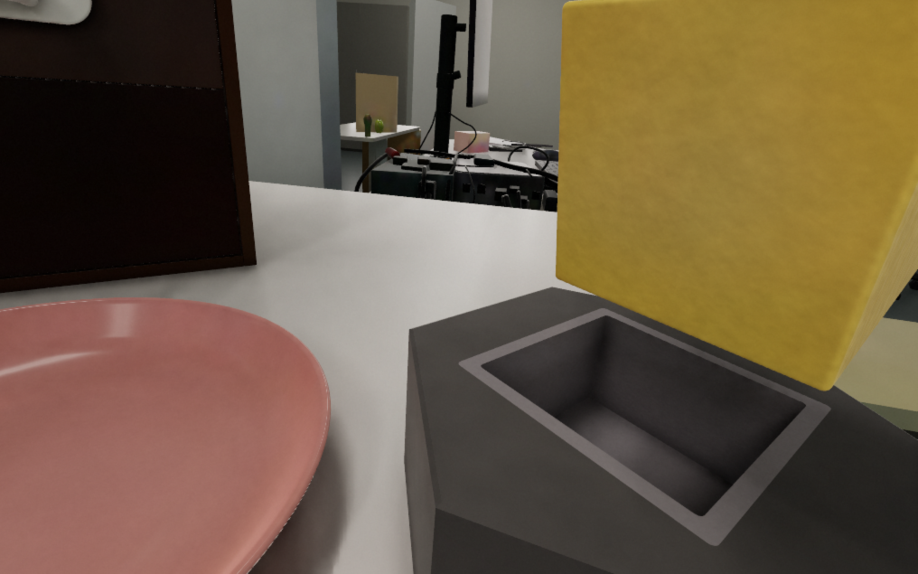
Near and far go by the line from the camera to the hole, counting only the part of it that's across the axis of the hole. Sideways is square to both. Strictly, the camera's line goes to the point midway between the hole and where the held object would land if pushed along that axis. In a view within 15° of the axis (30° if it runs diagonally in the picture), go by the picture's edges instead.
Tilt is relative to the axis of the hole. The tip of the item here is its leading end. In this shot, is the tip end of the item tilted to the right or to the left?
It's tilted to the right.

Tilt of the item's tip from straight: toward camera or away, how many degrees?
Away, 11°

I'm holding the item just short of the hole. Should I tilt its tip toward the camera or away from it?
Toward the camera.

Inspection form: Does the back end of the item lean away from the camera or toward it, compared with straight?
The back end leans 11° toward the camera.

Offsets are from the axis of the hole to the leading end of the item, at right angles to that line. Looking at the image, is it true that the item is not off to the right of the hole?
No

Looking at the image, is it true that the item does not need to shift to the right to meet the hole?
Yes
